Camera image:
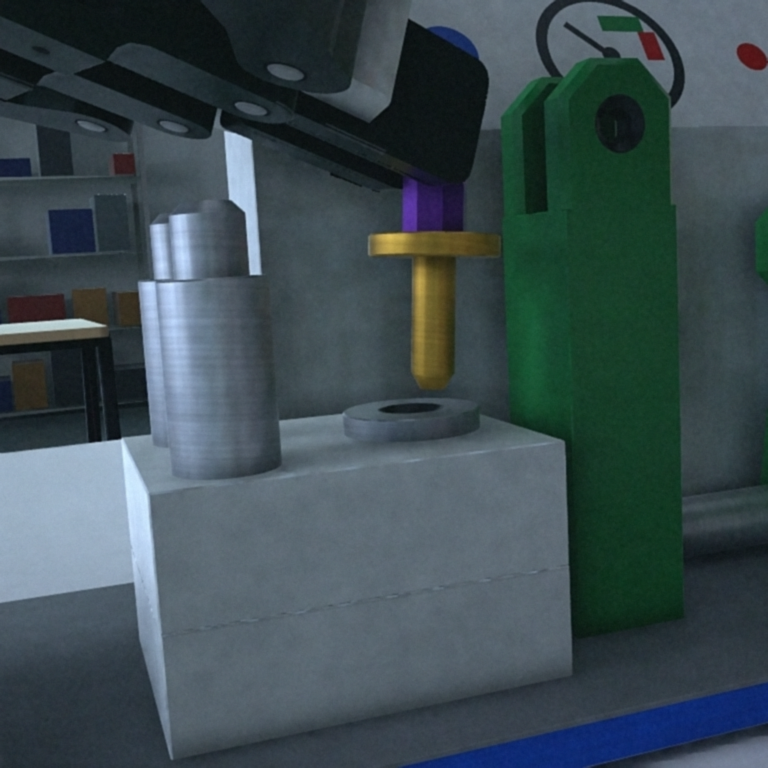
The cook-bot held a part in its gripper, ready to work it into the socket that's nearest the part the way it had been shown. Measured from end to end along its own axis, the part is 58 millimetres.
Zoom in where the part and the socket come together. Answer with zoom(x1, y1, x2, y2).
zoom(320, 190, 610, 480)
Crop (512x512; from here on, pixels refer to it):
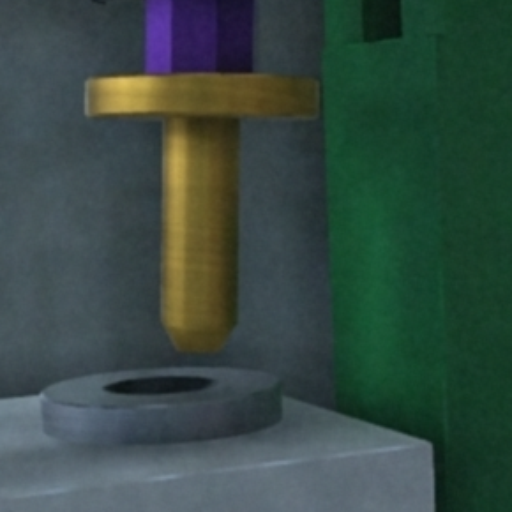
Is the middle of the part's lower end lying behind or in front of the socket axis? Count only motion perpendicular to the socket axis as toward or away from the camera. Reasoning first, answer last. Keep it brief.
Lower end at [198, 350], socket at [160, 385]
Gap along the axis ≈ 4.3 mm
Pushed straight in, it lands at [201, 390]
Its miss has a component of 7.3 px toward the viewer
Scale that way ≈ 1.46 px/mm
Offset = 7.3 / 1.46 = 5.0 mm
Final answer: in front
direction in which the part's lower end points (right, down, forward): [-0.01, 1.00, 0.10]
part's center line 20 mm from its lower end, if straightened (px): [189, 157]
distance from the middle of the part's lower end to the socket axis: 6.6 mm
